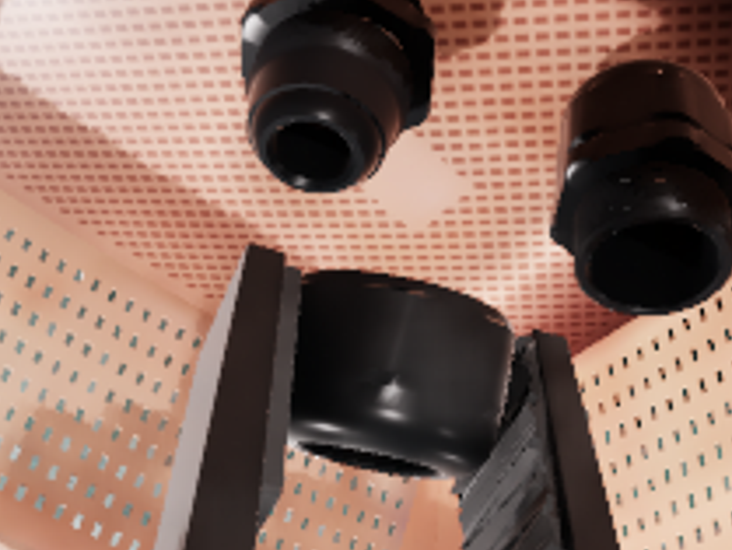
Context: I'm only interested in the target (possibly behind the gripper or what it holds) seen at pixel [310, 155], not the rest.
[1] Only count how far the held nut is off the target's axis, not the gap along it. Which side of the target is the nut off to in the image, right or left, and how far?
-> Right, 21 mm
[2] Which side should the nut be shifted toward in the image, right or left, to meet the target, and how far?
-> Left, 21 mm
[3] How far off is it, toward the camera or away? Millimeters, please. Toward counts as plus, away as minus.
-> -3 mm
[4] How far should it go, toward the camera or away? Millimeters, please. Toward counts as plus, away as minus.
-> +3 mm
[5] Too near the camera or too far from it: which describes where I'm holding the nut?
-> Too far from it.
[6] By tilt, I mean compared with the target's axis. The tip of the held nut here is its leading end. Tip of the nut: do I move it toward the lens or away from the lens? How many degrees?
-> Away from the lens, 22°
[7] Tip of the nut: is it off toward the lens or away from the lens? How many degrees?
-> Toward the lens, 22°
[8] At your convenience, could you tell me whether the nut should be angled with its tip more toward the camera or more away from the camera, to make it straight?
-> Away
